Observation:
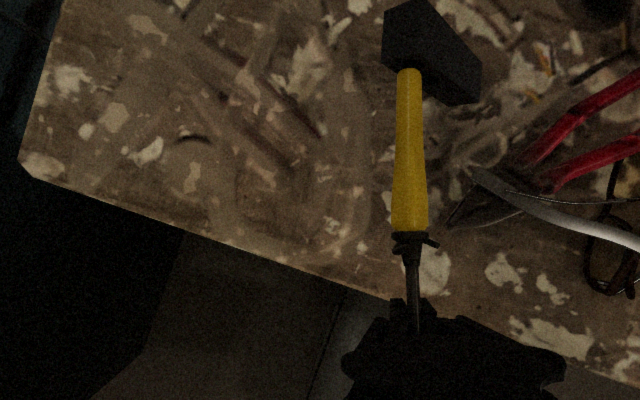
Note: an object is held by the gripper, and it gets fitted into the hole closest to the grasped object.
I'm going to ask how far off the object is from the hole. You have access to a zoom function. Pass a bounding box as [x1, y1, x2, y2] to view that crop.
[330, 40, 450, 160]
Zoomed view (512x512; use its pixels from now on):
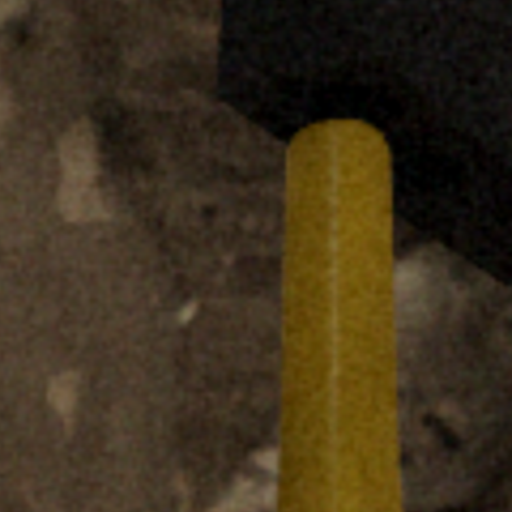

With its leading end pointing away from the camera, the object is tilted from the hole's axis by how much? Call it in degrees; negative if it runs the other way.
+3

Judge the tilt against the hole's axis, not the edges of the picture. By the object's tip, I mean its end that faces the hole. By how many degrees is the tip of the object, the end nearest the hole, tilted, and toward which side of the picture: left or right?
5° to the left

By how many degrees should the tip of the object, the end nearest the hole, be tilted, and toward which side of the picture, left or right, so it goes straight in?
5° to the right

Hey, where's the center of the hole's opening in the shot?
(340, 109)

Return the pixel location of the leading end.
(337, 139)

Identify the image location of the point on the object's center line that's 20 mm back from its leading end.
(339, 278)

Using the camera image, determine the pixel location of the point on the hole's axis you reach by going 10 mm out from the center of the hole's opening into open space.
(334, 181)

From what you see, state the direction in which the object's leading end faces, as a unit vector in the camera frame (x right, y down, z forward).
[0.00, -1.00, 0.05]

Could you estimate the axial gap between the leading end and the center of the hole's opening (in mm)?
4.1

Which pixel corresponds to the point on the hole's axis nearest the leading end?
(338, 139)

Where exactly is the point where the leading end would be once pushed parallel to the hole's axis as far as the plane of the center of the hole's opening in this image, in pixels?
(340, 110)

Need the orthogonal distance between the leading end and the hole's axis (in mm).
0.1
